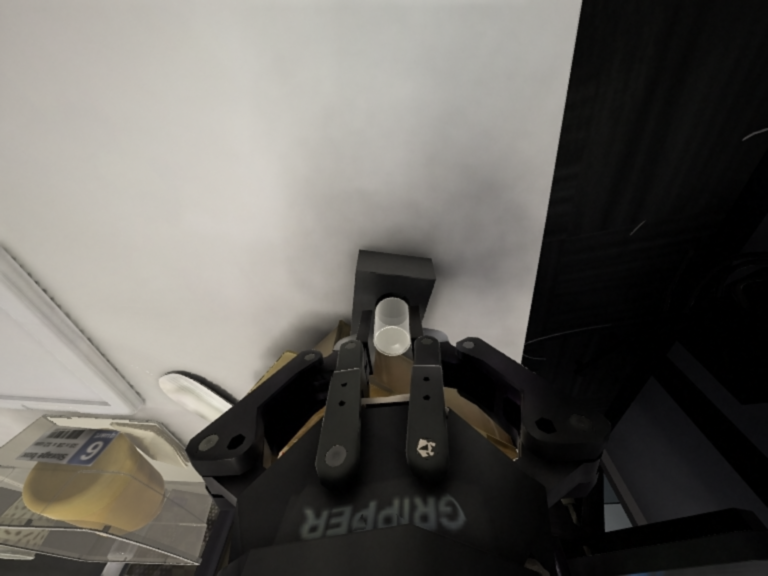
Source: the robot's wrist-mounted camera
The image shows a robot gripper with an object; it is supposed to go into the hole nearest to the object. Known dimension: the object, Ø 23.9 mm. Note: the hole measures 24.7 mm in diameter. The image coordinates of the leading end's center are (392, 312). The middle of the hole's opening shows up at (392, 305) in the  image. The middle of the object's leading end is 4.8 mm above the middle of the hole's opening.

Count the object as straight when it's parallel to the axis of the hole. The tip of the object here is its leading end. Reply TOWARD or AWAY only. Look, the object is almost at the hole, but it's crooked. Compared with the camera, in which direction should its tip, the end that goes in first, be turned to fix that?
TOWARD
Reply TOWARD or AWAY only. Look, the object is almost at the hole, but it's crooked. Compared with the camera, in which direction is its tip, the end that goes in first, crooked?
AWAY
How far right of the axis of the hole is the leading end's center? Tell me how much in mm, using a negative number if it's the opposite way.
0
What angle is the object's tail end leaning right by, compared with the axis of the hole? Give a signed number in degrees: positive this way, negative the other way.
-1.0
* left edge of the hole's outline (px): (375, 306)
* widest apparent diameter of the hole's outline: 35 px
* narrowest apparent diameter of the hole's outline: 26 px
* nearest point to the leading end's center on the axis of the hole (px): (392, 310)
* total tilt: 13.8°
